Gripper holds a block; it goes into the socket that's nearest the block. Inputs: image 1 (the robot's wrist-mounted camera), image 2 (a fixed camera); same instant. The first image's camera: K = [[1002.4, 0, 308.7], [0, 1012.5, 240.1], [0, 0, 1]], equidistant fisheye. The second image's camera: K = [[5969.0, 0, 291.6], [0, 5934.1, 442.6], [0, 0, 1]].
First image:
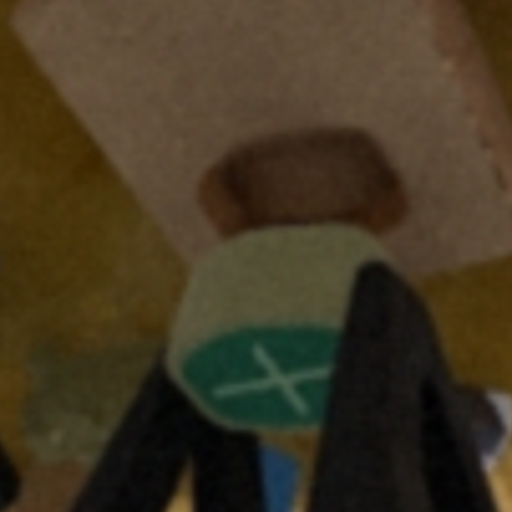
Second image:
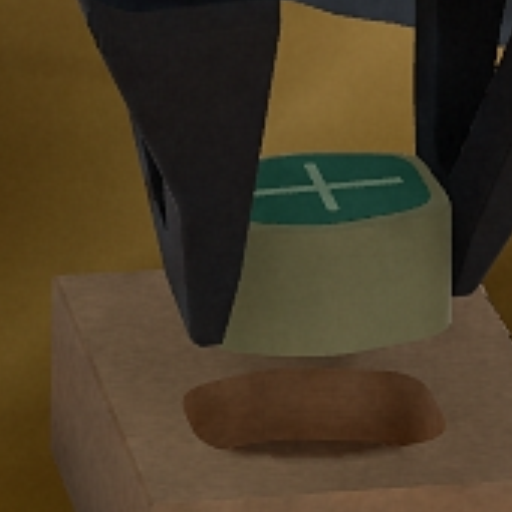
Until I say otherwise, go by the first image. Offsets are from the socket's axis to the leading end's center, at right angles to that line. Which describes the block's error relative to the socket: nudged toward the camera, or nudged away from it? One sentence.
It's nudged away from the camera.
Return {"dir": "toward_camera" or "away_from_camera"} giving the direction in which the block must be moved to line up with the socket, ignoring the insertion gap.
{"dir": "toward_camera"}
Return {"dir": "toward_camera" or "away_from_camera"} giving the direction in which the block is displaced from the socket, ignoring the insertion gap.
{"dir": "away_from_camera"}
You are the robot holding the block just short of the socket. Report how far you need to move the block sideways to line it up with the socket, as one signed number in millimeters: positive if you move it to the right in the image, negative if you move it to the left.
-1.6 mm
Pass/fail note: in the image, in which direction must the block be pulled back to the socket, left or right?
Left
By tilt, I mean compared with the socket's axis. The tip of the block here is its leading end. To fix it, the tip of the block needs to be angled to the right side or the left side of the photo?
It needs to be angled to the left side.
